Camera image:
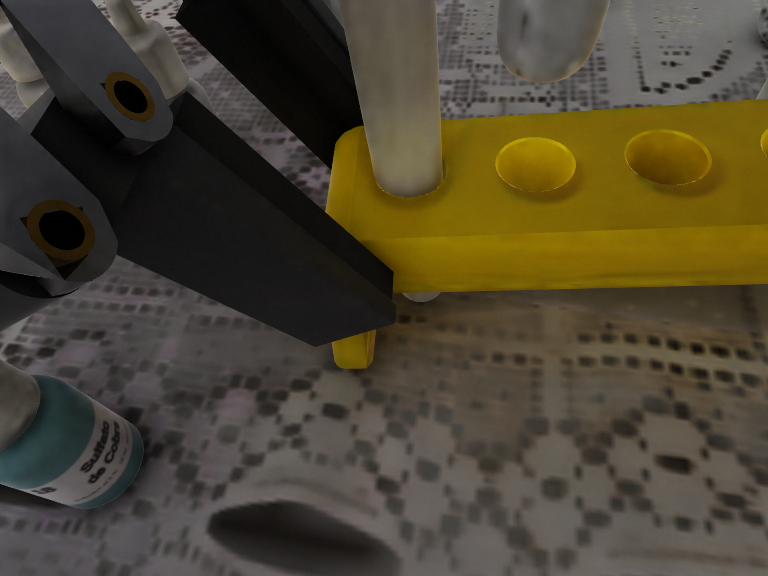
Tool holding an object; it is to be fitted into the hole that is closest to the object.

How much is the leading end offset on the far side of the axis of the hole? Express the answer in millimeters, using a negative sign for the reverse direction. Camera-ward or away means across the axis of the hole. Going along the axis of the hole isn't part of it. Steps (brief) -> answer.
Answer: Leading end at (539, 64), hole at (535, 163)
Gap along the axis ≈ 27.7 mm
Pushed straight in, it lands at (522, 183)
Its miss has a component of 20.9 px towards the camera
Scale that way ≈ 3.31 px/mm
Offset = 20.9 / 3.31 = 6.3 mm
Answer: -6.3
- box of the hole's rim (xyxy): [497, 138, 573, 189]
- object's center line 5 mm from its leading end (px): (545, 35)
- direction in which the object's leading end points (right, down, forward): [0.07, 0.54, 0.84]
